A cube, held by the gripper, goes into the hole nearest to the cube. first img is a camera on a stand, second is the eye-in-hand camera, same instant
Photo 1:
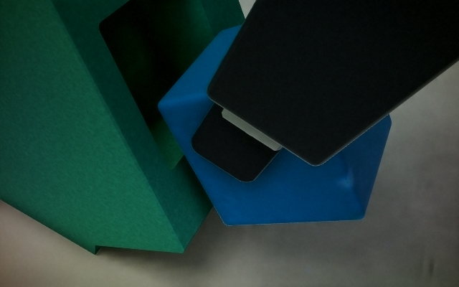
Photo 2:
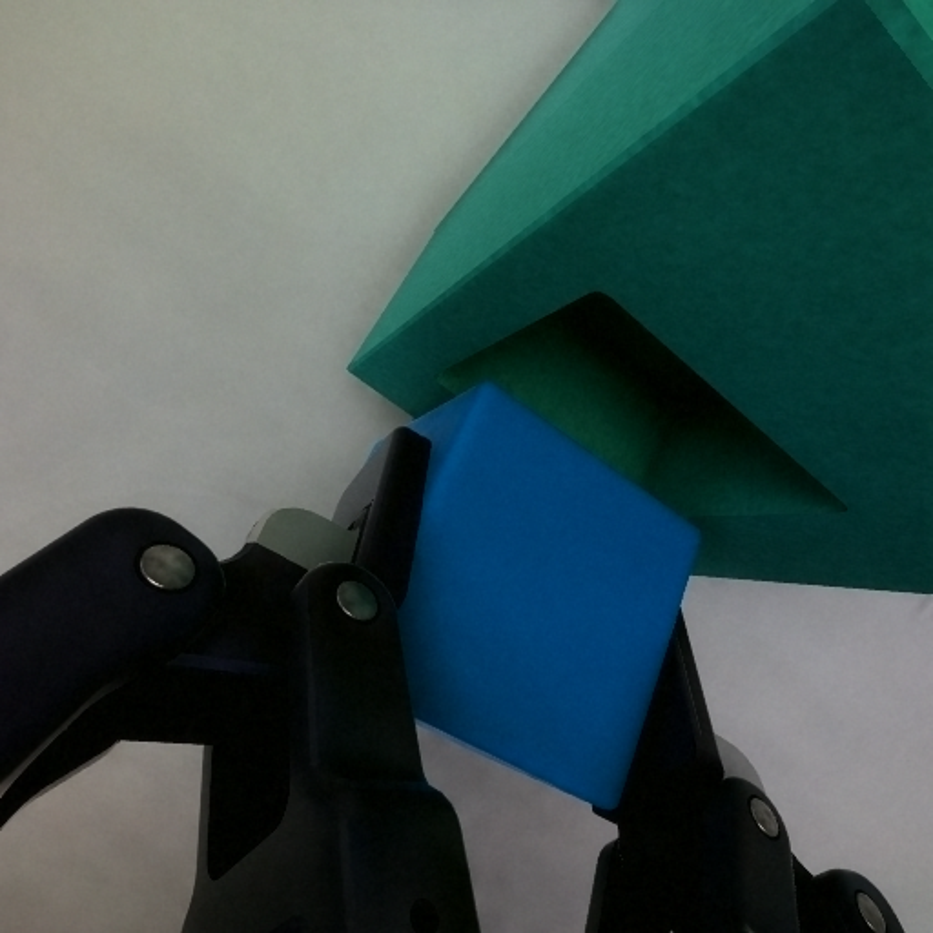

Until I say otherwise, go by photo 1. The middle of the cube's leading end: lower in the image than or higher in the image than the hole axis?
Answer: lower
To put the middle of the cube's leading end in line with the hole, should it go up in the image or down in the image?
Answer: up
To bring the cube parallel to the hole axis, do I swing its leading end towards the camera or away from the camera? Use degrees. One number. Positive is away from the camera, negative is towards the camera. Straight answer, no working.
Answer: -1
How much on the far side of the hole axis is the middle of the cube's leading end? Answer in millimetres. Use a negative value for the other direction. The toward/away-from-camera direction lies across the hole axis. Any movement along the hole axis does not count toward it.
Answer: 14.4
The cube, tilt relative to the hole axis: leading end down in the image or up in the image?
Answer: down
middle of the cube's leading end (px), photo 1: (221, 125)
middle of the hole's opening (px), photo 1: (177, 62)
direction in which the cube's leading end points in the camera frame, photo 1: [-0.83, 0.12, 0.55]
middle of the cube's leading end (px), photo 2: (525, 479)
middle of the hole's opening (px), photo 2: (614, 435)
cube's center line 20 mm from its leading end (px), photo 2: (485, 570)
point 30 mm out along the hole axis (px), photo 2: (536, 599)
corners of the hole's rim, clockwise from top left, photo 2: (431, 376), (599, 287), (853, 512), (622, 518)
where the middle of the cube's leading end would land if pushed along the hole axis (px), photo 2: (536, 457)
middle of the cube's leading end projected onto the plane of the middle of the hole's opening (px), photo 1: (209, 126)
